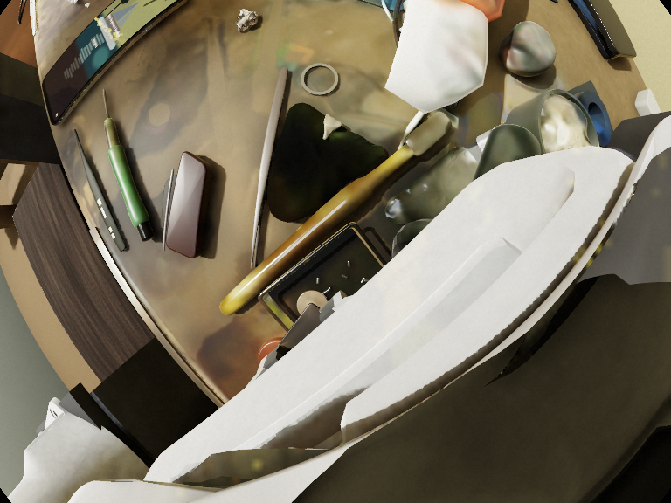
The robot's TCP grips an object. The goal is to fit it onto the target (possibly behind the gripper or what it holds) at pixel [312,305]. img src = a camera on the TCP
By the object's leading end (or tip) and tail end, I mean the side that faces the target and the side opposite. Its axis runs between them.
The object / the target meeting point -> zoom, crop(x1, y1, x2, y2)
crop(270, 280, 370, 380)
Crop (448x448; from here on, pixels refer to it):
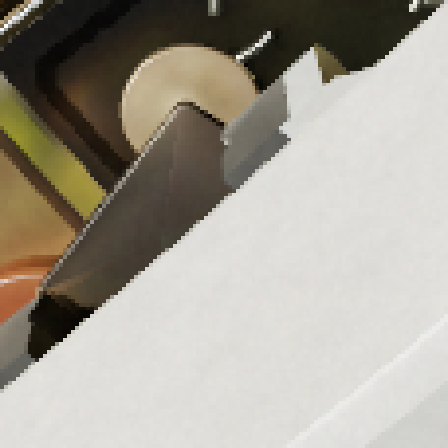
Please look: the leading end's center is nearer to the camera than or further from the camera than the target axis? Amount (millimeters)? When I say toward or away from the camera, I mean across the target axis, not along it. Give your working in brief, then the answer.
Leading end at [160, 228], target at [191, 113]
Gap along the axis ≈ 33.4 mm
Pushed straight on, it lands at [171, 130]
Its miss has a component of 18.9 px further from the camera
Scale that way ≈ 6.63 px/mm
Offset = 18.9 / 6.63 = 2.9 mm
So: 2.9 mm further
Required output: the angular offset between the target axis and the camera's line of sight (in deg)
19
